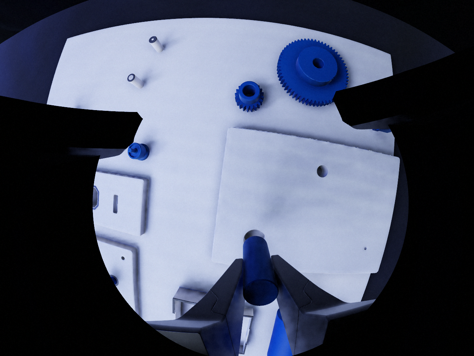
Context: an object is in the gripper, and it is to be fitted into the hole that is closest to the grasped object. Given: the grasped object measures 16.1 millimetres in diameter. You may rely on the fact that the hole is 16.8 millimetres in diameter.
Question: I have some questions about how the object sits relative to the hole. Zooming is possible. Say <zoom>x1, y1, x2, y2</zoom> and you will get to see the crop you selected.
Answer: <zoom>180, 190, 290, 300</zoom>
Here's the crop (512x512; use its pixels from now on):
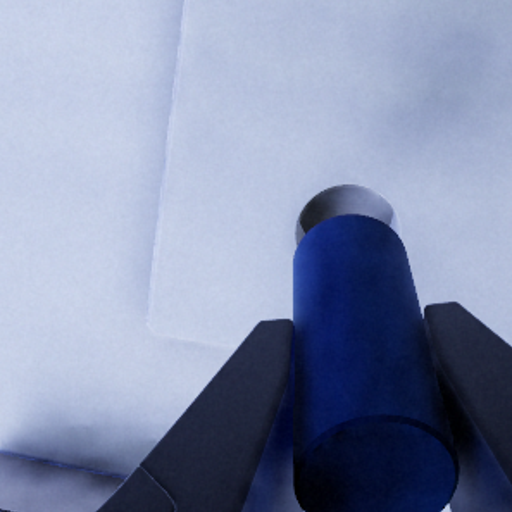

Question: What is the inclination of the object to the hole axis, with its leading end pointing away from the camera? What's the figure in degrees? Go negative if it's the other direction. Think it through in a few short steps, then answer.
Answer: Leading end at [350, 264]
30 mm back along its center line: [364, 379]
If it were straight, that would be at [357, 355]
The difference has a component of 25.6 px further from the camera
At about 7.77 px/mm, that's 25.6 / 7.77 = 3.3 mm
Its tail end leans asin(3.3 / 30) = 6° that way, so its leading end points nearer to the camera
Answer: -6

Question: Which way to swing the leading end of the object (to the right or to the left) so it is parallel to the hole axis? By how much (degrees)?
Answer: right, 1°

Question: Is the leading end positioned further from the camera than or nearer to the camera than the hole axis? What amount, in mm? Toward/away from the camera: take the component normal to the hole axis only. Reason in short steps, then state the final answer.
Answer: Leading end at [350, 264], hole at [347, 234]
Gap along the axis ≈ 23.0 mm
Pushed straight in, it lands at [345, 216]
Its miss has a component of 18.1 px nearer to the camera
Scale that way ≈ 5.79 px/mm
Offset = 18.1 / 5.79 = 3.1 mm
Answer: nearer, 3.1 mm
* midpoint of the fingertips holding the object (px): [349, 348]
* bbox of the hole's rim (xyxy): [296, 184, 399, 281]
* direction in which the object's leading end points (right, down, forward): [0.02, -0.14, 0.99]
